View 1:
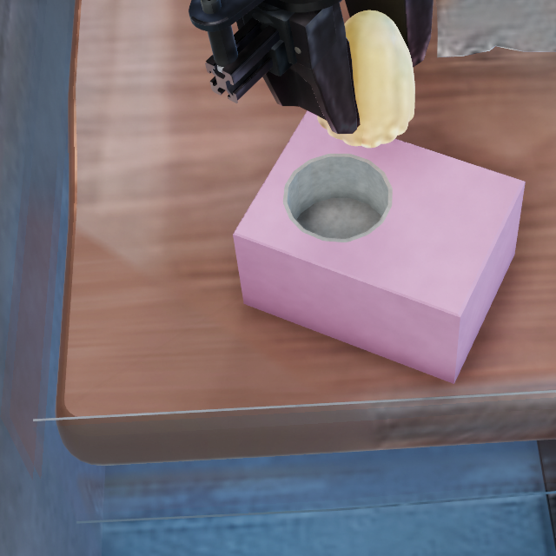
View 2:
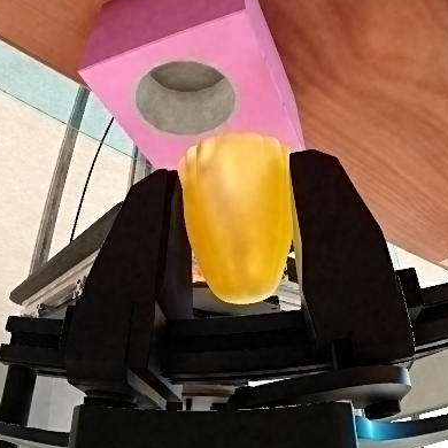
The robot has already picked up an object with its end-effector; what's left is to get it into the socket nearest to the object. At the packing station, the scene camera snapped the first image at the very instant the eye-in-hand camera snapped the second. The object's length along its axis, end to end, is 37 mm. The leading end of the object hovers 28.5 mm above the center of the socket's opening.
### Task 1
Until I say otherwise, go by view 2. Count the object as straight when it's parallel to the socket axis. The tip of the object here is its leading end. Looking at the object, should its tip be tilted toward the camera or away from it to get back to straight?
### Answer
away
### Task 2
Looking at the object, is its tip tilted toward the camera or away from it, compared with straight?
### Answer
toward
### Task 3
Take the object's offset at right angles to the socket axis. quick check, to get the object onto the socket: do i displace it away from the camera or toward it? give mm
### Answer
away from the camera, 3.4 mm
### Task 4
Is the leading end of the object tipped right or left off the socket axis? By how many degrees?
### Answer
1° left
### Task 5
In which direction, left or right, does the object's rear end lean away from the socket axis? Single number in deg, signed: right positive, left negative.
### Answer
1
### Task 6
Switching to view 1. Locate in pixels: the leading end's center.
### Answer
[363, 107]
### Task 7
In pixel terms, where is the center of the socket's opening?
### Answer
[337, 196]
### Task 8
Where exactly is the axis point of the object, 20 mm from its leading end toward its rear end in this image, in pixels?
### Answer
[367, 64]
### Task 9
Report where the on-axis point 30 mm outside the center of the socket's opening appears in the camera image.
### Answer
[335, 136]
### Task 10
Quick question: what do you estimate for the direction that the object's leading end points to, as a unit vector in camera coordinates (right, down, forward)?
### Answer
[-0.01, 0.50, 0.86]
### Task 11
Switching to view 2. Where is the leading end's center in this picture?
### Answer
[235, 165]
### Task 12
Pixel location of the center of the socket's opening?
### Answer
[184, 101]
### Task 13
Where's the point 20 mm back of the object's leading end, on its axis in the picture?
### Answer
[240, 233]
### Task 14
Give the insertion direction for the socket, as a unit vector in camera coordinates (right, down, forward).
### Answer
[-0.03, -0.72, 0.70]
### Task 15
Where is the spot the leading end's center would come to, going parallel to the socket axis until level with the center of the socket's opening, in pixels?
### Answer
[231, 93]
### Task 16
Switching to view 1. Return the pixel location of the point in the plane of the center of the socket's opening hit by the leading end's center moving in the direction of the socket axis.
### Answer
[364, 165]
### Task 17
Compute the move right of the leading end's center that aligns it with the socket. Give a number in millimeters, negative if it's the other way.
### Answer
-8.8
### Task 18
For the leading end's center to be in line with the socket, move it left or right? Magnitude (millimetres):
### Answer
8.8 mm left
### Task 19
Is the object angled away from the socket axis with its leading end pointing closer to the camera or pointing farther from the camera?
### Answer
Farther
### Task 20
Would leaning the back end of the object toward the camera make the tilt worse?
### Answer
Yes
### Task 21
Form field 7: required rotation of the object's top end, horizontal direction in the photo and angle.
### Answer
Left, 4°
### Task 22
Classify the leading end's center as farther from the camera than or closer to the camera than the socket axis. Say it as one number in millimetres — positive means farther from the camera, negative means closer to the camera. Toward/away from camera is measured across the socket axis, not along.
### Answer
12.3
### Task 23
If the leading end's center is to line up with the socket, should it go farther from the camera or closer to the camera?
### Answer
Closer
